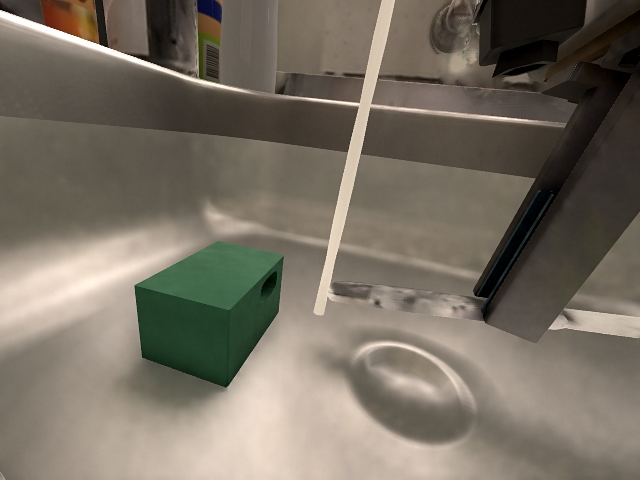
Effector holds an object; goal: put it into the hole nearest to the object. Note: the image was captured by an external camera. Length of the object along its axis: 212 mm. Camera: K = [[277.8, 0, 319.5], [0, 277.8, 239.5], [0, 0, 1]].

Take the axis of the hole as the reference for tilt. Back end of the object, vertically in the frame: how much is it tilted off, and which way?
5°, up

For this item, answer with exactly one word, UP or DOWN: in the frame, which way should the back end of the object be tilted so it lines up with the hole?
DOWN

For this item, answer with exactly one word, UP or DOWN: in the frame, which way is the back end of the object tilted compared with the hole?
UP

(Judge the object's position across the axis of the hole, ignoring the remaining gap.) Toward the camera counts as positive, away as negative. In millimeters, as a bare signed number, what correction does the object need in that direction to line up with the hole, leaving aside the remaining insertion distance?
9.7

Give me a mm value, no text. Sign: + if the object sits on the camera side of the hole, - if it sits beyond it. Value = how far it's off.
-9.7

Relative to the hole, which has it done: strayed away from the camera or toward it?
away

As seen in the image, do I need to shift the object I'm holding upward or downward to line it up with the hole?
downward

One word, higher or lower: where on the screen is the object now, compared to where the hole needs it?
higher

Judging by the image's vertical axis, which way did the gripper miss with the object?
Up

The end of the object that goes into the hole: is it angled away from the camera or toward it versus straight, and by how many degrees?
Away from the camera, 10°

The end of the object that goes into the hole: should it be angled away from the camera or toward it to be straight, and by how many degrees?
Toward the camera, 10°

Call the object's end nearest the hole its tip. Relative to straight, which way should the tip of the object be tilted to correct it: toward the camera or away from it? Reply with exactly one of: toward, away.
toward
